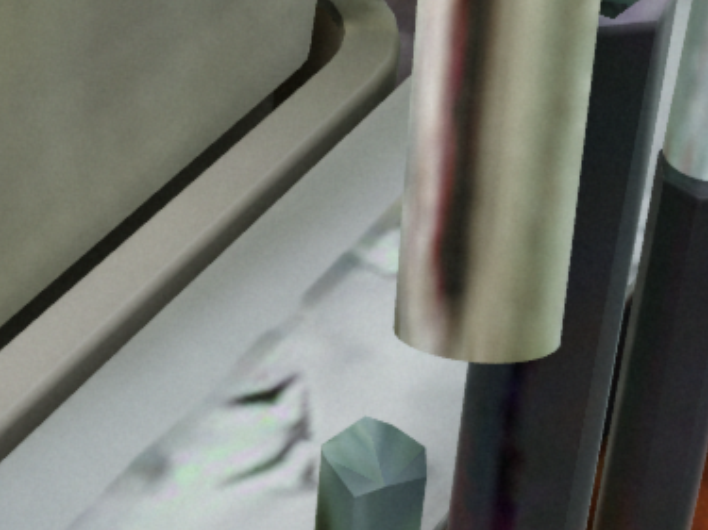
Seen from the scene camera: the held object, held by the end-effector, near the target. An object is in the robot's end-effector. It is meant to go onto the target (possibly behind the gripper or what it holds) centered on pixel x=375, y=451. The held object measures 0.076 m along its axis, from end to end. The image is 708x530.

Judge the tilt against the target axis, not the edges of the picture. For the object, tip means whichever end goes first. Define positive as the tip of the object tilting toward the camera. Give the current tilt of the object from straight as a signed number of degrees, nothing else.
22
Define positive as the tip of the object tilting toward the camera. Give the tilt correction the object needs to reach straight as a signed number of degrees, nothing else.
-22
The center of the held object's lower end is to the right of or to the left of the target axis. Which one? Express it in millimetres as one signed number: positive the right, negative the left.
+6.6
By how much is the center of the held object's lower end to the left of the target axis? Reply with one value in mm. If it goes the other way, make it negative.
-6.6
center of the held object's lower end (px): (476, 334)
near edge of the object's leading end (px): (473, 362)
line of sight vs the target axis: 46 deg
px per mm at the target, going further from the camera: 8.8
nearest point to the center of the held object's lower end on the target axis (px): (387, 329)
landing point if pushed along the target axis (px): (458, 456)
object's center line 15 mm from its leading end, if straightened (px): (502, 165)
